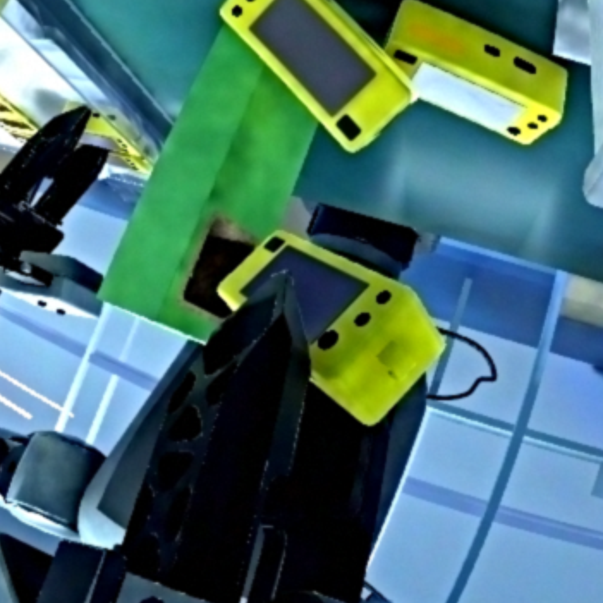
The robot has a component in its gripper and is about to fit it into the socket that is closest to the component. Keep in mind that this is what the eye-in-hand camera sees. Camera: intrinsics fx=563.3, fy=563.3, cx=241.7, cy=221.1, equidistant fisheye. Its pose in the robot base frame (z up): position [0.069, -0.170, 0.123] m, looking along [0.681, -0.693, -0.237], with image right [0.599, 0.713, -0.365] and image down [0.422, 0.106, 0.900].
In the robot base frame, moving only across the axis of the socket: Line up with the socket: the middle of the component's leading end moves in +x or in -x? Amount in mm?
+x, 4.8 mm
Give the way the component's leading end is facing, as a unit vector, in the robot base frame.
[0.28, -0.93, -0.24]
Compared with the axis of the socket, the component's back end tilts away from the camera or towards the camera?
towards
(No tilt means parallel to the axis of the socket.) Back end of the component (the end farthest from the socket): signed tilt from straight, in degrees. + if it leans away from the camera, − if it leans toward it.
-19°
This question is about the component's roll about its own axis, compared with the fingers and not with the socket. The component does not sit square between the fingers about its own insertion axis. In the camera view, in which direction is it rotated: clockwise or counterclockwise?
Clockwise
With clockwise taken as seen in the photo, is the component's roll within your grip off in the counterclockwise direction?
No
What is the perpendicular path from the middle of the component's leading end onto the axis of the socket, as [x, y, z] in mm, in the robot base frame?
[4.8, 0.0, -0.8]
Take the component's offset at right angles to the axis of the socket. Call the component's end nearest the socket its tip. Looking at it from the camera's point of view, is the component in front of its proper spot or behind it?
front
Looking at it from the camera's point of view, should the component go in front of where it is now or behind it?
behind
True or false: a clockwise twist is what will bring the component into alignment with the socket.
False
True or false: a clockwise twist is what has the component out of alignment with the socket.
True
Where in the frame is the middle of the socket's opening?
(221, 270)
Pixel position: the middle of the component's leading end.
(264, 280)
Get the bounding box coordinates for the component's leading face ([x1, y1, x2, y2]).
[213, 226, 311, 331]
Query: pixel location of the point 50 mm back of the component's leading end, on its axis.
(365, 344)
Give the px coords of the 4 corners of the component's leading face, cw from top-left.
(213, 287), (276, 226), (311, 273), (252, 331)
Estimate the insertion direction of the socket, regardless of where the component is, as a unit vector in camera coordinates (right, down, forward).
[-0.71, -0.11, 0.69]
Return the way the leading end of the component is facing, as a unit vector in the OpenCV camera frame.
[-0.41, -0.20, 0.89]
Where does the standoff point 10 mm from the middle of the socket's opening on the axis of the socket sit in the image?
(243, 275)
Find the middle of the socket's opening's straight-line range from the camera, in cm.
18.5 cm
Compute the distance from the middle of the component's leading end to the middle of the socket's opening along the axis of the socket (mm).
23.1 mm
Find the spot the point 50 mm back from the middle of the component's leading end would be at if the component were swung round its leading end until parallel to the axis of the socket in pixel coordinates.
(417, 314)
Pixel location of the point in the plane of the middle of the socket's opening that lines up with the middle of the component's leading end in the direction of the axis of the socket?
(211, 267)
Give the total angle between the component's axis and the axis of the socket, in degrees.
21°
